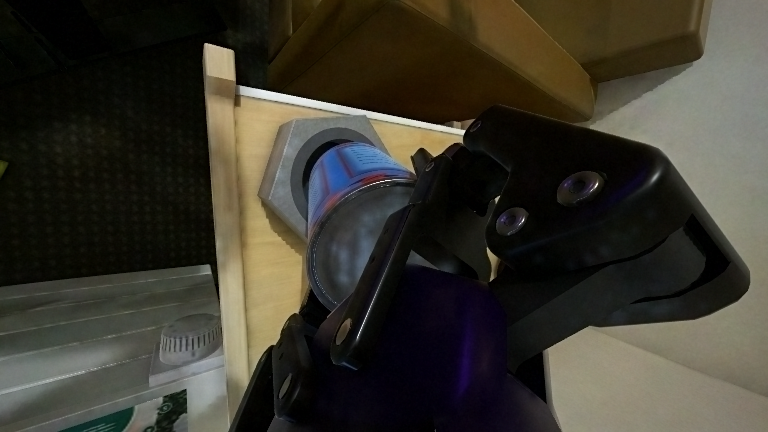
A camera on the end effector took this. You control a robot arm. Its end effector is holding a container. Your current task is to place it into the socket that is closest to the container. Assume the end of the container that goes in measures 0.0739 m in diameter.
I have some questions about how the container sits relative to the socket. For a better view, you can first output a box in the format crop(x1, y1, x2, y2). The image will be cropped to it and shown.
crop(260, 40, 520, 300)
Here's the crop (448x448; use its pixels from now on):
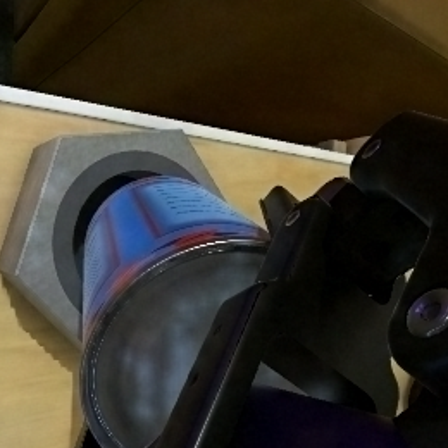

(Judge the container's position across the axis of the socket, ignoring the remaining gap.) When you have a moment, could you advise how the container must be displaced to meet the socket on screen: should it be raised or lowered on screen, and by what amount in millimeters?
Raised, 2.6 mm

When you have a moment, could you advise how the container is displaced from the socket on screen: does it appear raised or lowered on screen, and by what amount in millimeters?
Lowered, 2.6 mm
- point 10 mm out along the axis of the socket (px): (154, 247)
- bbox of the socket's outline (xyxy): [72, 170, 205, 319]

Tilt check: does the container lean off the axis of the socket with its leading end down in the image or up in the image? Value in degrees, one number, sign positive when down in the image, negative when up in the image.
-15
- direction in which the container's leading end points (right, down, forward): [-0.25, -0.39, 0.89]
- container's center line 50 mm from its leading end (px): (182, 291)

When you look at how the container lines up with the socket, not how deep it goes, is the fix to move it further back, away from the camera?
Yes

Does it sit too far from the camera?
No.
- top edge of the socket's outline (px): (152, 171)
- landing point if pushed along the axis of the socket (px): (138, 251)

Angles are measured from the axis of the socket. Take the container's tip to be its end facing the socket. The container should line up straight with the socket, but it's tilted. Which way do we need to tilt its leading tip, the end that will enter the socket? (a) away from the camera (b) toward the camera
b

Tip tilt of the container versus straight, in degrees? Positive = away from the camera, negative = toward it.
+20°
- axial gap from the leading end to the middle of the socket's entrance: 2.61 cm
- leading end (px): (163, 253)
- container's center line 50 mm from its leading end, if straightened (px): (226, 260)
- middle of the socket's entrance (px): (145, 246)
